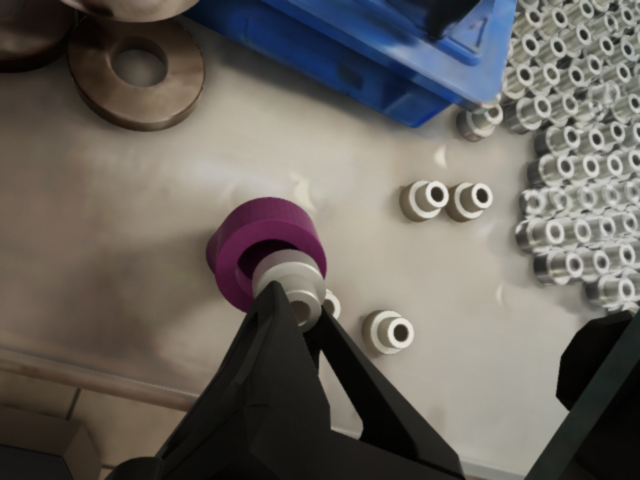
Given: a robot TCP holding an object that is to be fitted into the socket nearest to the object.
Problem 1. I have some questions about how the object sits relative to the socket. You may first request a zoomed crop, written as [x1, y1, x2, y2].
[200, 180, 370, 350]
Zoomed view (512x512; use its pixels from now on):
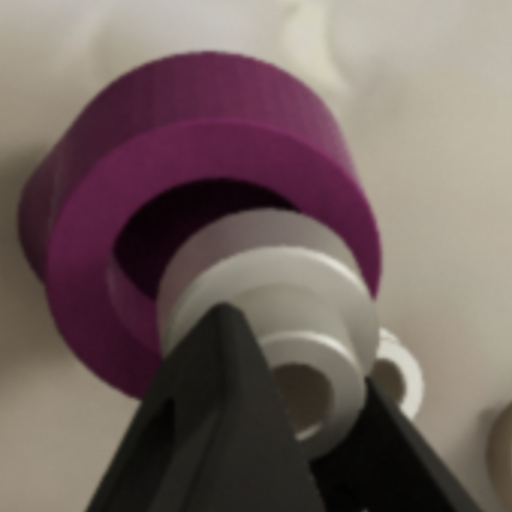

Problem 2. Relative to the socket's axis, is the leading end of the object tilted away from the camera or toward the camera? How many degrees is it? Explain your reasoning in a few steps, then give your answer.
Leading end at (261, 303)
20 mm back along its center line: (281, 377)
If it were straight, that would be at (274, 382)
The difference has a component of 3.3 px toward the camera
At about 6.52 px/mm, that's 3.3 / 6.52 = 0.5 mm
Its rear end leans asin(0.5 / 20) = 1° that way, so its leading end points away from the camera
Answer: away, 1°

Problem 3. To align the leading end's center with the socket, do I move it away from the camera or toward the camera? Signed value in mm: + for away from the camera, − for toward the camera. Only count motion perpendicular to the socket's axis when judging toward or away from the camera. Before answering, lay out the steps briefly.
Leading end at (261, 303), socket at (216, 275)
Gap along the axis ≈ 10.7 mm
Pushed straight in, it lands at (254, 266)
Its miss has a component of 3.0 px toward the camera
Scale that way ≈ 5.86 px/mm
Offset = 3.0 / 5.86 = 0.5 mm
Answer: +0.5

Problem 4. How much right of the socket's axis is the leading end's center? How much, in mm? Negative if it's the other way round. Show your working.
Leading end at (261, 303), socket at (216, 275)
Gap along the axis ≈ 10.7 mm
Pushed straight in, it lands at (254, 266)
Its miss has a component of 39.1 px right
Scale that way ≈ 6.74 px/mm
Offset = 39.1 / 6.74 = 5.8 mm
Answer: +5.8

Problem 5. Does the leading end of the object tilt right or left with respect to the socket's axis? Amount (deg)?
left, 3°
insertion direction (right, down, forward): [-0.16, -0.42, 0.89]
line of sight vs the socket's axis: 29°
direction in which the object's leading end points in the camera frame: [-0.20, -0.39, 0.90]
